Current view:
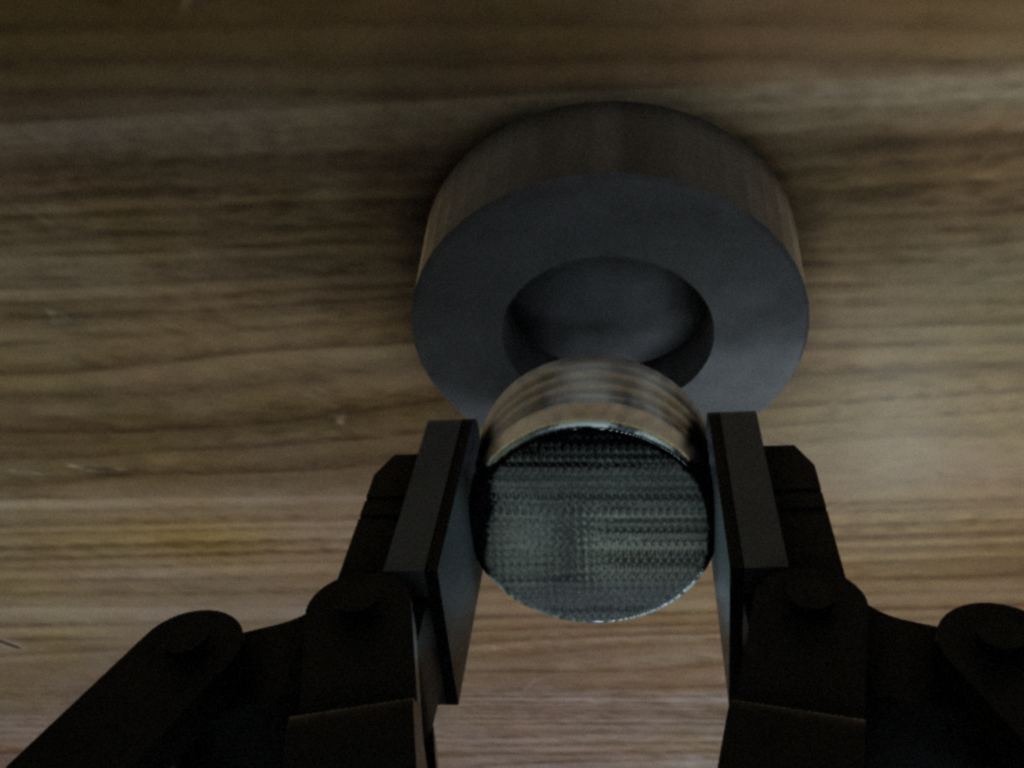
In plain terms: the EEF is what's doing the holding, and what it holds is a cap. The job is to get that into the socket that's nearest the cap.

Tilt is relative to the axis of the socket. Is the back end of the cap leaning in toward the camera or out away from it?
toward

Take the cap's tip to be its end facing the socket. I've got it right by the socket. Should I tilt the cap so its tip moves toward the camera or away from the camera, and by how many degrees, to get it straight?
Tip toward the camera, 15.9°

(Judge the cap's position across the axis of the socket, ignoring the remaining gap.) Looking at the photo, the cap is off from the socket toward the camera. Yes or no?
Yes

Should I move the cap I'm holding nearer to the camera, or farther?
I should move it farther.

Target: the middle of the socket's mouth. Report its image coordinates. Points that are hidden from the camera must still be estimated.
(607, 337)

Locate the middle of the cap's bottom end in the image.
(594, 455)

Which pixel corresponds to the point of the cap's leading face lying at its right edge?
(710, 459)

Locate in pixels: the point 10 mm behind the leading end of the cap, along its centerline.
(592, 494)

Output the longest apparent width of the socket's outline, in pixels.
212

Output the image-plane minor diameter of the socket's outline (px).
152

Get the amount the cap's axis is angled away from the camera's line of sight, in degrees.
34.0

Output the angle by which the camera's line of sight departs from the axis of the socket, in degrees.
43.8

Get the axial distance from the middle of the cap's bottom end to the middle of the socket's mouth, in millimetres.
31

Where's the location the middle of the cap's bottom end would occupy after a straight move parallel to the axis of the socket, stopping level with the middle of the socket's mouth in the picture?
(597, 316)

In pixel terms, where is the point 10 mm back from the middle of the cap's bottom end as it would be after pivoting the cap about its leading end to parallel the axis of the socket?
(593, 508)

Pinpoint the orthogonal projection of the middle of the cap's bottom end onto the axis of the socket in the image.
(605, 476)

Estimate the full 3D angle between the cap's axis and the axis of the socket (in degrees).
15.9
